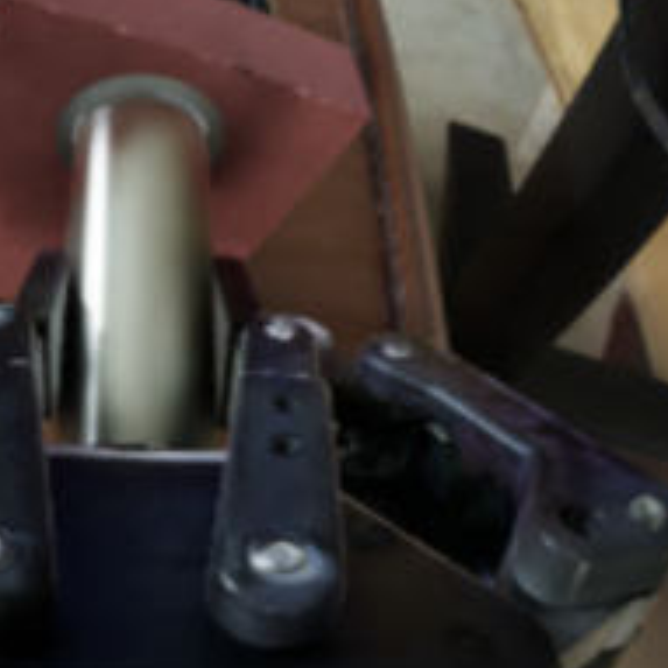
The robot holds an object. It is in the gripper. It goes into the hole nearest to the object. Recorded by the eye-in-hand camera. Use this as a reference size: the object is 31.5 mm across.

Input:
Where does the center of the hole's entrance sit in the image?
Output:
[139, 139]
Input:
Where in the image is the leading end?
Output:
[141, 144]
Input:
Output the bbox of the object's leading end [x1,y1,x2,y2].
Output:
[75, 98, 206, 183]
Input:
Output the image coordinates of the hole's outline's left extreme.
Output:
[72, 139]
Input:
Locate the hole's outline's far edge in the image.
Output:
[140, 184]
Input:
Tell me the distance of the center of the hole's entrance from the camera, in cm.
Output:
17.3 cm
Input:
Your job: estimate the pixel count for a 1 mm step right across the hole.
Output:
4.1
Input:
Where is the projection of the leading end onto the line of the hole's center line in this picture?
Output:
[140, 144]
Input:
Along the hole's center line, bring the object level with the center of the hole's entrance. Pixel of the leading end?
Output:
[141, 138]
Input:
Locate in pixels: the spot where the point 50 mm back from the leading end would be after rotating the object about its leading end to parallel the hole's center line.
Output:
[141, 326]
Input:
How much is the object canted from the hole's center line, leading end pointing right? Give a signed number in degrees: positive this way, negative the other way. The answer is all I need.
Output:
1
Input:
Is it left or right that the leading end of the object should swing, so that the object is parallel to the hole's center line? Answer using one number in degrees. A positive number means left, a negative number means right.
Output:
1
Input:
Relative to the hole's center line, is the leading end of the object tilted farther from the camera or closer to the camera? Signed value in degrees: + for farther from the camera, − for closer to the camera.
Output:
-4
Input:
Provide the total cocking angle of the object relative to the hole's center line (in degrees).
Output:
4°
